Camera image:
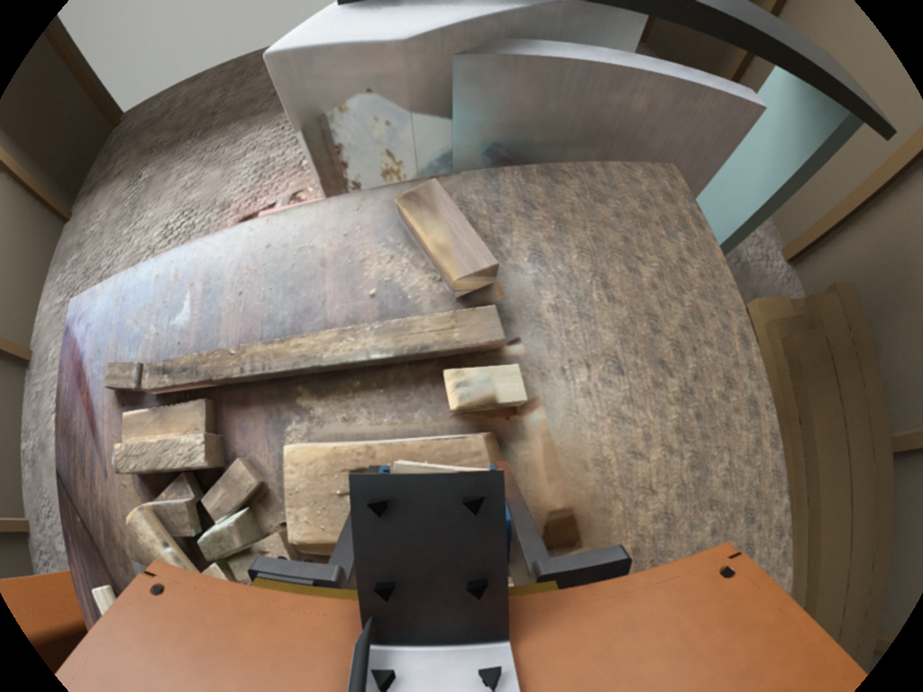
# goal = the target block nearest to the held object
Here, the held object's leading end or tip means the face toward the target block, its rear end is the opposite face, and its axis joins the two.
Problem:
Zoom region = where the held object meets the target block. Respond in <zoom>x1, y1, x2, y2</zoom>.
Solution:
<zoom>260, 142, 810, 692</zoom>
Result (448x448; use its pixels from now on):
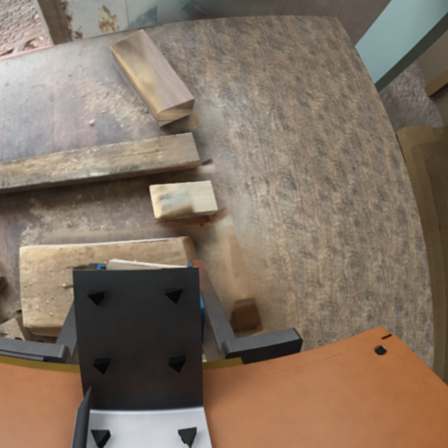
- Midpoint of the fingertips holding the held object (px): (146, 281)
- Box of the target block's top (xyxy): [18, 238, 203, 329]
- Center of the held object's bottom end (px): (148, 283)
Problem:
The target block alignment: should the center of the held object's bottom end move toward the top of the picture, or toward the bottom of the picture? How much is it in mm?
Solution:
5.4 mm down
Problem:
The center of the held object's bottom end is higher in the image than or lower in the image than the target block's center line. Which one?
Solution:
Higher
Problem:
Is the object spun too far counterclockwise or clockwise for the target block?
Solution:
Clockwise
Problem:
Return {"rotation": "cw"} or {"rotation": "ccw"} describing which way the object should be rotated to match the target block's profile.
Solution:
{"rotation": "ccw"}
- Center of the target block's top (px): (104, 287)
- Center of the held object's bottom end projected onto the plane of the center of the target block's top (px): (149, 280)
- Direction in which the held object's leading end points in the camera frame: [-0.03, 0.28, 0.96]
